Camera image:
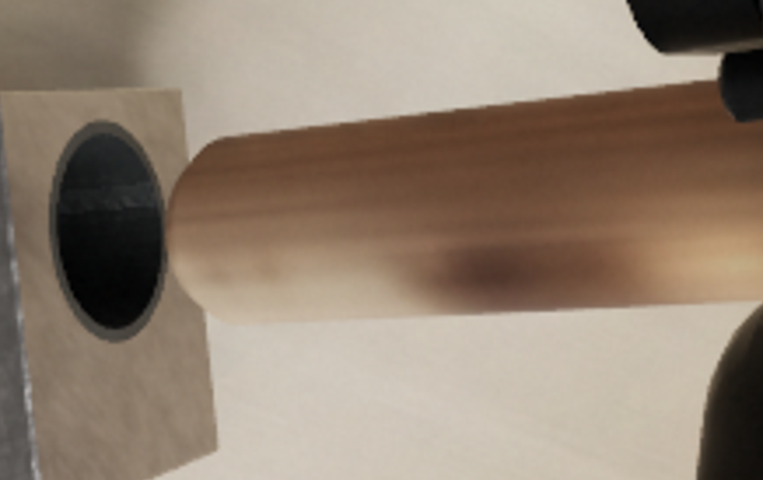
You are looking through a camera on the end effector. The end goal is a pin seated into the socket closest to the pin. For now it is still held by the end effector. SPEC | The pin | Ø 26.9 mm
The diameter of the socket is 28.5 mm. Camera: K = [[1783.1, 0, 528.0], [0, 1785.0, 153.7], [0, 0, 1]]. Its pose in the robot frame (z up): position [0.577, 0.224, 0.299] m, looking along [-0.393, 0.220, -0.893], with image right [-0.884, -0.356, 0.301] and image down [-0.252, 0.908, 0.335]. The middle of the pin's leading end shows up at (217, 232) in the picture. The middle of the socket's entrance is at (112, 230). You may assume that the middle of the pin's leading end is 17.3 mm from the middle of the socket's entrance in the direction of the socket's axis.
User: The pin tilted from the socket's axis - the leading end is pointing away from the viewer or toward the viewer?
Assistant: away
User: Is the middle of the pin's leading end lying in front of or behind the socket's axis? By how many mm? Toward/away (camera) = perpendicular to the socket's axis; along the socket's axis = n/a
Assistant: 0.4 mm in front
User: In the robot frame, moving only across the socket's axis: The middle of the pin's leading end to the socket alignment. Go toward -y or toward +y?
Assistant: -y
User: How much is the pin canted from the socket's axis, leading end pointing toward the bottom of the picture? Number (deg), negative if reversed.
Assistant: 0
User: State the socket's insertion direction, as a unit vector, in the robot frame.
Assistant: [0.69, 0.49, -0.53]
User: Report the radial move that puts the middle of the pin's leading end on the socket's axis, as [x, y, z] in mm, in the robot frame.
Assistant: [0.3, -1.3, -0.9]
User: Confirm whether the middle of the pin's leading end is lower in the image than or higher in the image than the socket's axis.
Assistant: lower
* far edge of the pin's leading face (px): (270, 227)
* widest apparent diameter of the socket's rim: 196 px
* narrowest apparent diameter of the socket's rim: 104 px
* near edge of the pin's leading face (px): (160, 237)
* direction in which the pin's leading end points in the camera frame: [-0.86, 0.09, 0.51]
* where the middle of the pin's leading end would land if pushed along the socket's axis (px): (111, 241)
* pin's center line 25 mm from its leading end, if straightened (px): (379, 218)
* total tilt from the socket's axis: 13°
